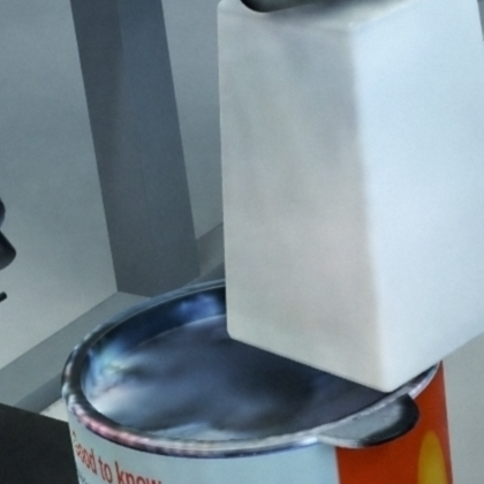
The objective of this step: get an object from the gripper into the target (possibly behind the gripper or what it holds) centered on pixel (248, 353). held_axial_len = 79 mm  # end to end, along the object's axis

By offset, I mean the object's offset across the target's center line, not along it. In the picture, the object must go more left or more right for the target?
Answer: More left
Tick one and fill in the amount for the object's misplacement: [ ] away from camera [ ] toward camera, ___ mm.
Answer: Toward camera, 6.6 mm
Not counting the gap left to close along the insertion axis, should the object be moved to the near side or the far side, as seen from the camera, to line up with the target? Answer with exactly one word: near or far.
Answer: far
